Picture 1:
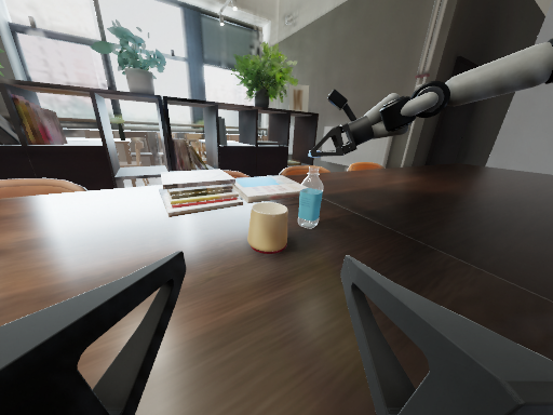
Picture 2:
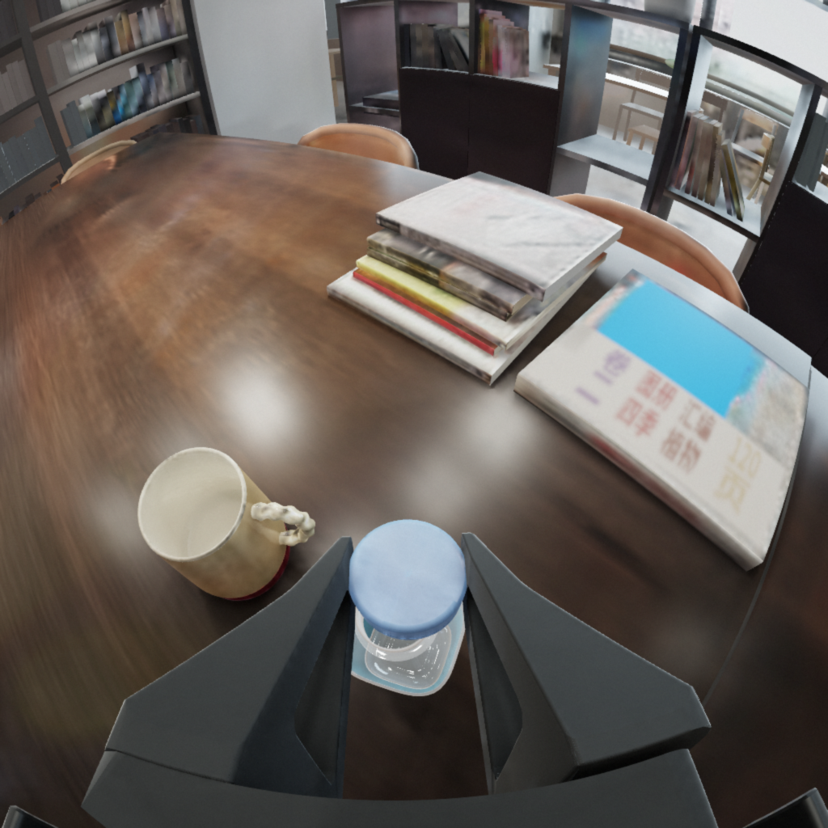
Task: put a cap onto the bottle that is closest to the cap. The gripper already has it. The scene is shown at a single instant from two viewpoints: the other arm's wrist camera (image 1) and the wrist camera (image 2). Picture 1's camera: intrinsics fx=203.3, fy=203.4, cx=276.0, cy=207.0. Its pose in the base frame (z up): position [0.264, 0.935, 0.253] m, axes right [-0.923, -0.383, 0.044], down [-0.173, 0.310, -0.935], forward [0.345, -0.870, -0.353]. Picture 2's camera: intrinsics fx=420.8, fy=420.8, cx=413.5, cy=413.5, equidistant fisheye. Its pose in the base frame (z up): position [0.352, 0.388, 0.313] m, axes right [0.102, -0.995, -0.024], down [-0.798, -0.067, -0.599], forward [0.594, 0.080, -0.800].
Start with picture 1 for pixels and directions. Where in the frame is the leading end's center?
(314, 156)
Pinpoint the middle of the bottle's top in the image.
(314, 167)
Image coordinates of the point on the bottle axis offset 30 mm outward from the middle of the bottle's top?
(315, 155)
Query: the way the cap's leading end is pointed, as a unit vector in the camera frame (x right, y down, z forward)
[-0.04, 0.94, 0.34]
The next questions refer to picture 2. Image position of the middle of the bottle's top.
(393, 612)
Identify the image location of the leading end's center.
(408, 587)
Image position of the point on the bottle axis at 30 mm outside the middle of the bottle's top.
(385, 594)
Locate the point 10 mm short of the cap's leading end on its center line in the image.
(407, 578)
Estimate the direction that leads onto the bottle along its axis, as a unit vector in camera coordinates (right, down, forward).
[0.02, 0.60, 0.80]
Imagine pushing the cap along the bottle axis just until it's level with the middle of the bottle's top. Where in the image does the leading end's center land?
(411, 605)
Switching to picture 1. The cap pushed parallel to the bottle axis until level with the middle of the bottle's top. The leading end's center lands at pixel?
(313, 167)
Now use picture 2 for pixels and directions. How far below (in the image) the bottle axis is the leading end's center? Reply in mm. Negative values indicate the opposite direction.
-3
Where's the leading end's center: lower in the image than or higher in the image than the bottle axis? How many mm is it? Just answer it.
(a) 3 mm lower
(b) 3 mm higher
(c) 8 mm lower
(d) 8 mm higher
b
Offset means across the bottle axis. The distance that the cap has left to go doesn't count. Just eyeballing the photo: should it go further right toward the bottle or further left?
It should go further left.
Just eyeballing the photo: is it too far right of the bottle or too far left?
It's too far right.
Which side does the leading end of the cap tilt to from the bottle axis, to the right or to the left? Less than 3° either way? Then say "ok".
ok
